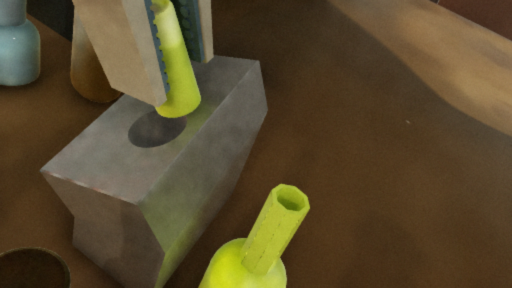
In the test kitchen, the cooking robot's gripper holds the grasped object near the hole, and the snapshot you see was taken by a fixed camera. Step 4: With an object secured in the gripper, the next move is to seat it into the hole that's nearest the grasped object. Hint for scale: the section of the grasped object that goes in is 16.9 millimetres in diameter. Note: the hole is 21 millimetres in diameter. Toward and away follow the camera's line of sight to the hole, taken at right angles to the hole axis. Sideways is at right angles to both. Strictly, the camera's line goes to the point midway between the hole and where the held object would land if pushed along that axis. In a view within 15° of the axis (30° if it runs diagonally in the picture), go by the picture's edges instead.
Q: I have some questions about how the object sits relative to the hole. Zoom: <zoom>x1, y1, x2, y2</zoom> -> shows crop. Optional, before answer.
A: <zoom>110, 40, 290, 220</zoom>
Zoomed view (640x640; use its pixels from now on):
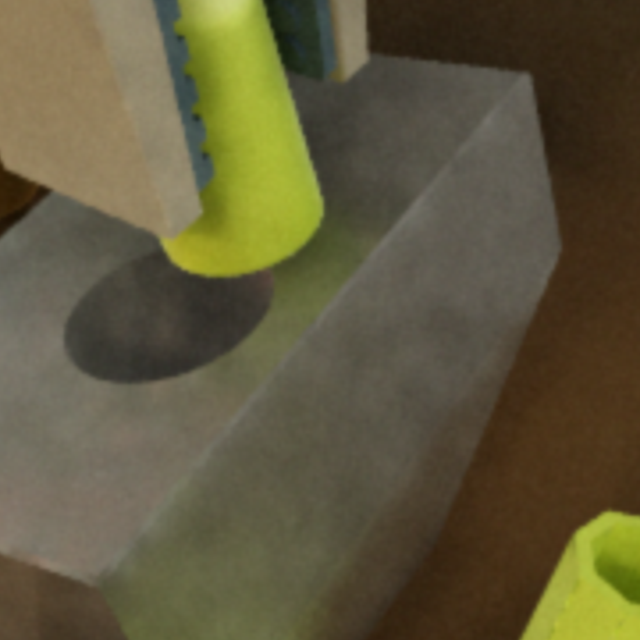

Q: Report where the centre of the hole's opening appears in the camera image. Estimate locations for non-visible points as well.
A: [168, 309]

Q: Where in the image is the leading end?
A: [245, 228]

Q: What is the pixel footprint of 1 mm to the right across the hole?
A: 10.4

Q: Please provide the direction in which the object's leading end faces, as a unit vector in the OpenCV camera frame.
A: [0.16, 0.72, 0.67]

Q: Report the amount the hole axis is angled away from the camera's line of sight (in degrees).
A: 55 degrees

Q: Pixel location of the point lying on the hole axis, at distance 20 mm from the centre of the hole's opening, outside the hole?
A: [95, 137]

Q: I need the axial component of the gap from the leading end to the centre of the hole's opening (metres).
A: 0.0005 m

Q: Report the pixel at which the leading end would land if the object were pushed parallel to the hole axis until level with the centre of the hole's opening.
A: [247, 232]

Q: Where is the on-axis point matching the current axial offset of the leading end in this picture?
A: [167, 305]

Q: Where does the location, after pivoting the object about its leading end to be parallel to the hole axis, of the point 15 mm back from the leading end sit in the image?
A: [200, 104]

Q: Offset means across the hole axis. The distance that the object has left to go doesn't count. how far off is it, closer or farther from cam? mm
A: farther, 8.0 mm

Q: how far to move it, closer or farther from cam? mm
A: closer, 8.0 mm
